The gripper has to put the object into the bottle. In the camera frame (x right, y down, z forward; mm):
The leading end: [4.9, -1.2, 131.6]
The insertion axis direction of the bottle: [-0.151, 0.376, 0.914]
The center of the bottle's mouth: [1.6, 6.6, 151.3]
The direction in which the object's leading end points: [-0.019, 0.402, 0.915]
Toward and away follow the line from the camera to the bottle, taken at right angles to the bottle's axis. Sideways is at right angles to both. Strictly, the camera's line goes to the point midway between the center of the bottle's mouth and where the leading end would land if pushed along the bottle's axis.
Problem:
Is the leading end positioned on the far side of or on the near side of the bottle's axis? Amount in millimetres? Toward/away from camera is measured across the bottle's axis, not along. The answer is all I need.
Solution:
near side, 0.3 mm

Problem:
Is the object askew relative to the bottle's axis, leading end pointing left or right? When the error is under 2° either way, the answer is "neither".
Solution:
right

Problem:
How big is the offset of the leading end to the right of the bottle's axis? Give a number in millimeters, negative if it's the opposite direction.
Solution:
0.2
